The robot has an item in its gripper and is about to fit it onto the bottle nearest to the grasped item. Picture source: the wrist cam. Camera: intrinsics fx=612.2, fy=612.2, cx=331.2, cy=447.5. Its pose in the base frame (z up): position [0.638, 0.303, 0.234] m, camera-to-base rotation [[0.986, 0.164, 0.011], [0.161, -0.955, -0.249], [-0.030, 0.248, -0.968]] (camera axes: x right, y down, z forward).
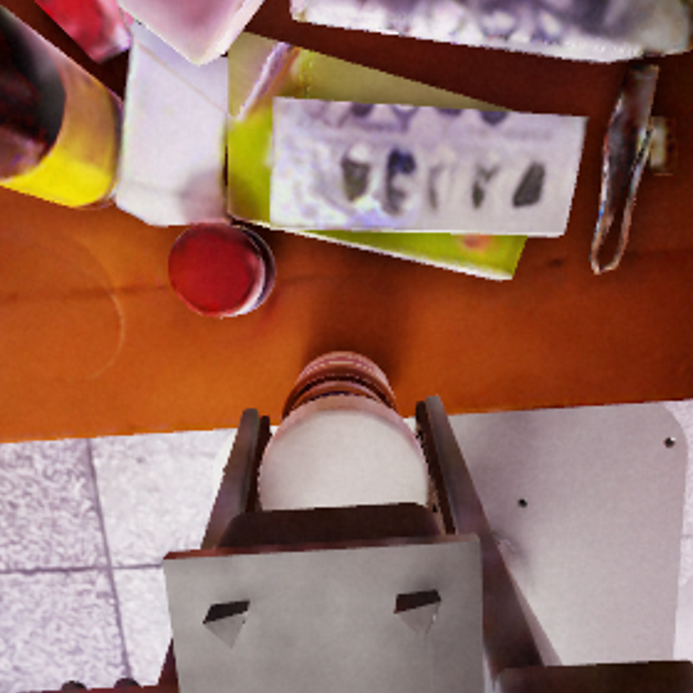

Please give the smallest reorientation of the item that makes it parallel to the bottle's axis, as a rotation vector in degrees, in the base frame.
[-4, -1, 0]

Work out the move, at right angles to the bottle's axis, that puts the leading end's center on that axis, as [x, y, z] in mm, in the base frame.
[-1.6, -0.1, 0.0]

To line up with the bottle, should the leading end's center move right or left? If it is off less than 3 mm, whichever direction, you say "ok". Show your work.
Leading end at x=343, y=472, bottle at x=338, y=441
Gap along the axis ≈ 29.5 mm
Pushed straight on, it lands at x=344, y=441
Its miss has a component of 5.9 px right
Scale that way ≈ 3.63 px/mm
Offset = 5.9 / 3.63 = 1.6 mm
Answer: ok

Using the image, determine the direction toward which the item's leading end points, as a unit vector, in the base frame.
[-0.02, 0.08, -1.00]
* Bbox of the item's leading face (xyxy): [263, 394, 424, 544]
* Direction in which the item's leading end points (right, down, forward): [0.02, -0.32, 0.95]
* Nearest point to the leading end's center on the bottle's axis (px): x=336, y=471
